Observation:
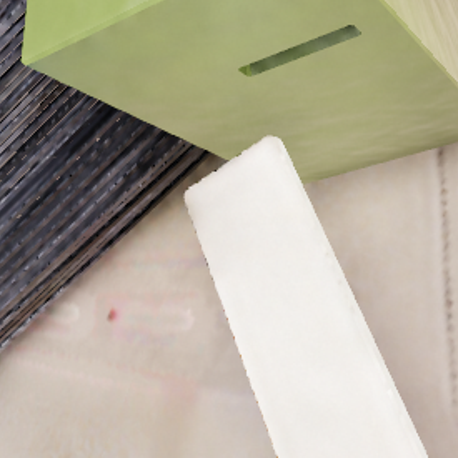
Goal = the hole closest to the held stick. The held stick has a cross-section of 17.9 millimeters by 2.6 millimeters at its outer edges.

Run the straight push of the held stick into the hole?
Not yet. Swing the held stick's tail end 18° left and 2° away from the camera, pivoting on its leading end. Move the held stick 11.3 mm right and 12.7 mm towards the camera. Then slide it straight in.
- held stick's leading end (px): (229, 164)
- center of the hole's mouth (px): (297, 52)
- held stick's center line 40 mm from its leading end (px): (343, 442)
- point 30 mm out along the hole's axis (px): (322, 267)
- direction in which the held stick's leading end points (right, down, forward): [-0.36, -0.80, 0.47]
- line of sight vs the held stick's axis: 66°
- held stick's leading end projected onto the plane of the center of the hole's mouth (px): (225, 99)
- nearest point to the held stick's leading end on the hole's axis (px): (305, 122)
